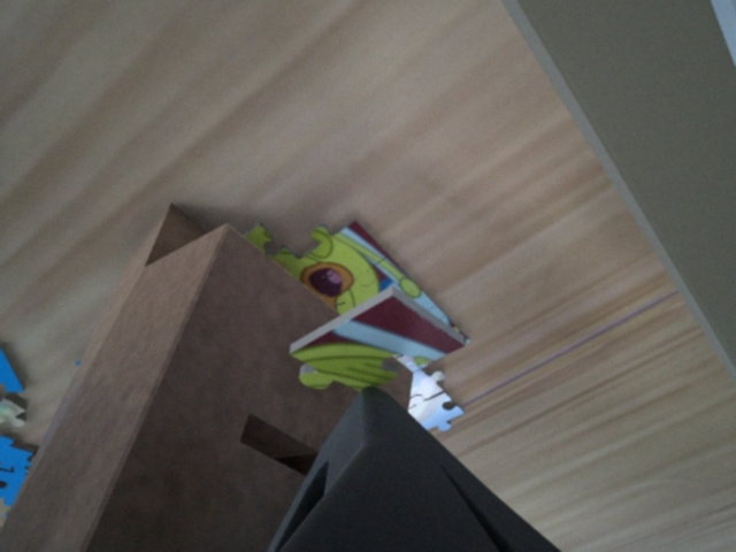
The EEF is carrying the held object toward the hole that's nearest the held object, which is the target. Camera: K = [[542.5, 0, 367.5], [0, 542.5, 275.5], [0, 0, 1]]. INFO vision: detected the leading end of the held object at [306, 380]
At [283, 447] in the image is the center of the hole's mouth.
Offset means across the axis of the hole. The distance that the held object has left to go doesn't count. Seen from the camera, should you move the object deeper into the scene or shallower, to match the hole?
Deeper
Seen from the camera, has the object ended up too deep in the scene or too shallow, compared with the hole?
Too shallow
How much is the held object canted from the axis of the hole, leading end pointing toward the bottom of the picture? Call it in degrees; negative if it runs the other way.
10
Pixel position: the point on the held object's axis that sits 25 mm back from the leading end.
[430, 317]
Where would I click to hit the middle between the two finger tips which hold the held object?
[357, 418]
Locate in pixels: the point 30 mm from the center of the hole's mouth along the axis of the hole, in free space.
[421, 429]
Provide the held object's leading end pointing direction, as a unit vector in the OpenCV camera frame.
[-0.72, 0.44, 0.54]
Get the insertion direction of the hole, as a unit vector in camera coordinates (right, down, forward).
[-0.77, 0.27, 0.58]
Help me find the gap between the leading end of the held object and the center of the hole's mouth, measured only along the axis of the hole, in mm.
15 mm
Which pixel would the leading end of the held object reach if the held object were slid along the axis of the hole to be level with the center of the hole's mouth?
[248, 394]
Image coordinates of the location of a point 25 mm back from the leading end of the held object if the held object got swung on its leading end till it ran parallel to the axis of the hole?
[439, 349]
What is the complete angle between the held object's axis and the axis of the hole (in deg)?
10°
